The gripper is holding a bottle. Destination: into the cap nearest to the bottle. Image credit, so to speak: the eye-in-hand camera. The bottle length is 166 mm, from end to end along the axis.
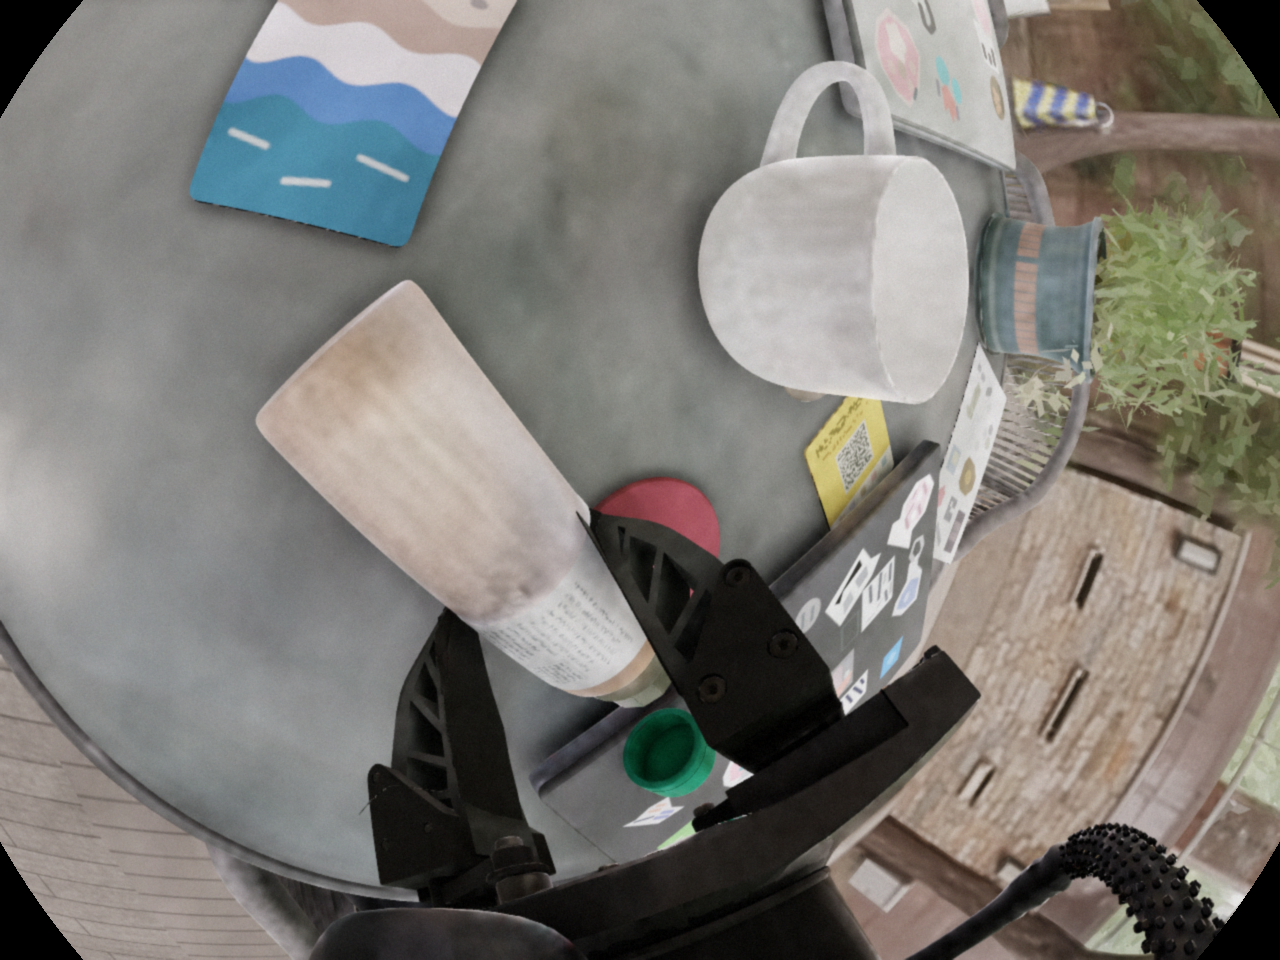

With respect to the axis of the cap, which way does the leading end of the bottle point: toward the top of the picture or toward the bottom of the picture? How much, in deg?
up, 1 degree
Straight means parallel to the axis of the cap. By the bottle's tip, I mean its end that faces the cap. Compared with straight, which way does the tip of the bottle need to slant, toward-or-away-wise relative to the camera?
Toward the camera
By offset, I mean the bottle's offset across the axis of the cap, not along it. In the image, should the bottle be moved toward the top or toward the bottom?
Bottom
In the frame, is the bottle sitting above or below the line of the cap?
Above
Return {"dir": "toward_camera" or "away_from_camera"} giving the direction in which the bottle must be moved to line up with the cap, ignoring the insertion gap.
{"dir": "toward_camera"}
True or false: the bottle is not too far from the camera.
False
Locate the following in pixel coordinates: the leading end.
(638, 669)
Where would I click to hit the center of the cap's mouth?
(660, 747)
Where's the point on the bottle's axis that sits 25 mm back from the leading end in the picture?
(608, 643)
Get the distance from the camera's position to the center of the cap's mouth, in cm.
23.6 cm
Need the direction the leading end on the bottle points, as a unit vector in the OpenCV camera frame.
[0.46, 0.67, 0.58]
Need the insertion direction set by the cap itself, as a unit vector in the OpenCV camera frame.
[0.52, 0.70, 0.48]
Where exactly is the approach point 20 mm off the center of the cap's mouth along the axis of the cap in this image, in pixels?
(636, 730)
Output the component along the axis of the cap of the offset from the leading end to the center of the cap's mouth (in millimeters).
34 mm
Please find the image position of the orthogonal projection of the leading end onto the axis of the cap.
(617, 716)
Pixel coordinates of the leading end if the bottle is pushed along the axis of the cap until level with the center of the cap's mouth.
(677, 704)
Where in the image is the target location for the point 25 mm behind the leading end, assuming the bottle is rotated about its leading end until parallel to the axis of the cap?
(605, 639)
